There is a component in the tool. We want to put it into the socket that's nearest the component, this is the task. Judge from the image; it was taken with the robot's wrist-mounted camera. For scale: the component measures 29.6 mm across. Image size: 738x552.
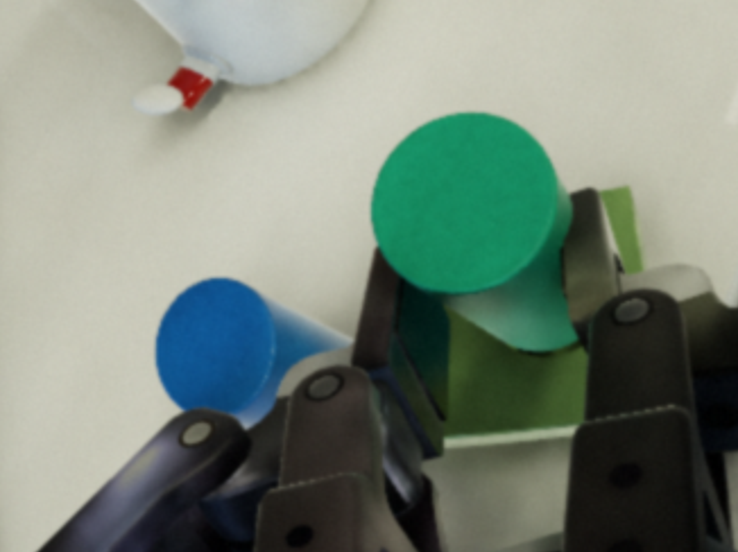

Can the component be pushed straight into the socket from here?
Yes. It's lined up and straight, so push it straight in.
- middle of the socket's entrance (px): (547, 291)
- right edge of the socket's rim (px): (615, 288)
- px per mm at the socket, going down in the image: 4.2
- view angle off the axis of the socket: 19 deg
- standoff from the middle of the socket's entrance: 6.0 mm
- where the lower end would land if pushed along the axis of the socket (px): (547, 292)
